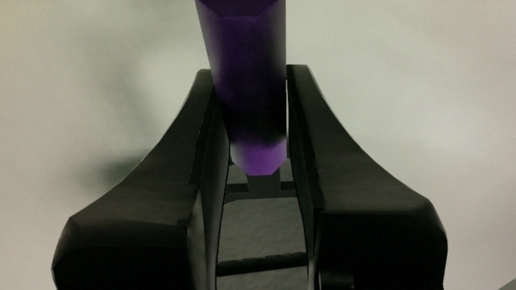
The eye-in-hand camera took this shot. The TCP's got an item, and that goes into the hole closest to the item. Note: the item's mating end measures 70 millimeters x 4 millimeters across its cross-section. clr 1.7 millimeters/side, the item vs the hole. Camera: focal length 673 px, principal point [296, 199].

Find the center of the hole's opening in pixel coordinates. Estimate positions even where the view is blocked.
[273, 262]
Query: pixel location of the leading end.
[269, 233]
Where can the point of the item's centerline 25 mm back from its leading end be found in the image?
[268, 220]
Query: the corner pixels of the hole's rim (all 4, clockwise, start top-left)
[197, 264], [347, 245], [349, 260], [198, 279]
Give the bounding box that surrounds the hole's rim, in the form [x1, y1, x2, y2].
[197, 245, 349, 279]
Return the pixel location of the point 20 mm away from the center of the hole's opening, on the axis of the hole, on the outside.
[273, 249]
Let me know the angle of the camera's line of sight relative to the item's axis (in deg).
14
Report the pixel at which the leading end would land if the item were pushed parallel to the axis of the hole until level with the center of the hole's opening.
[270, 237]
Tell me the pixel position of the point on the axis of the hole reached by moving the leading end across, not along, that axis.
[273, 259]
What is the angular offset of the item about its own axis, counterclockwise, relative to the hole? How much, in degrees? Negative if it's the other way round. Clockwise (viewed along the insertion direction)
-5
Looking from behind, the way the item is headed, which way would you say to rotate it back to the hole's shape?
Counterclockwise.
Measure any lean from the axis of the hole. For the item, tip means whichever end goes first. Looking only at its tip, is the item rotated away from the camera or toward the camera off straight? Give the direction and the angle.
Away from the camera, 5°
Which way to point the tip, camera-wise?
Toward the camera.
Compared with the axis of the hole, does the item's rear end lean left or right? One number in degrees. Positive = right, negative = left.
-1
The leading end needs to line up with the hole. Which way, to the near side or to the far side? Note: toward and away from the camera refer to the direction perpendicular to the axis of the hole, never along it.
Near side
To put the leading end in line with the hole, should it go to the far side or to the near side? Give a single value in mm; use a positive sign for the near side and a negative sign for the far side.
12.9
